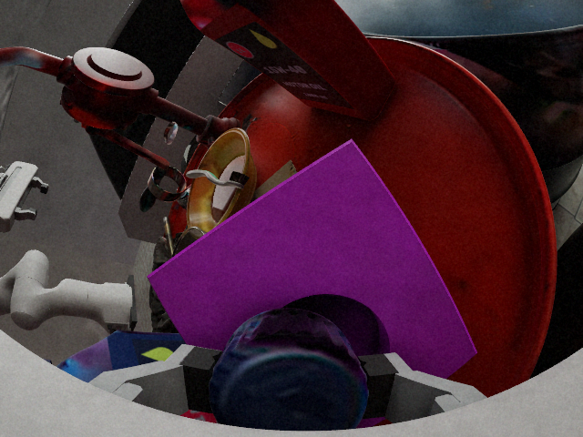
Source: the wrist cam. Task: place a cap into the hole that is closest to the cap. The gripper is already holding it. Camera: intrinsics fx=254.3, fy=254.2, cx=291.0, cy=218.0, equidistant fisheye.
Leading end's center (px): (288, 369)
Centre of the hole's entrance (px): (323, 358)
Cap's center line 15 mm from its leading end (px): (288, 388)
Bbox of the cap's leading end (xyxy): [223, 307, 353, 420]
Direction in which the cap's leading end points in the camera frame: [-0.01, 0.16, 0.99]
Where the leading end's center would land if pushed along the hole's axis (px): (289, 365)
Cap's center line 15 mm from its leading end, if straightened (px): (284, 391)

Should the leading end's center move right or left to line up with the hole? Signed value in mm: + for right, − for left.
13

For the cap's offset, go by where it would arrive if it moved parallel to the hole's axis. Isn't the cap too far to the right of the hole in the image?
No

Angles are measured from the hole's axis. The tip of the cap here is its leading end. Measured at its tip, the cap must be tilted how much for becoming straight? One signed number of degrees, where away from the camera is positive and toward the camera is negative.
-3.9°

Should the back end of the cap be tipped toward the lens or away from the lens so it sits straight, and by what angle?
Away from the lens, 3.9°

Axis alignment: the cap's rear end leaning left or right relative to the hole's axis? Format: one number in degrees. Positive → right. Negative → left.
4.7

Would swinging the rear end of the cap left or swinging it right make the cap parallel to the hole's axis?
Left

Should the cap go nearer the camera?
Yes

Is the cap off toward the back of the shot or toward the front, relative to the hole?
Toward the back
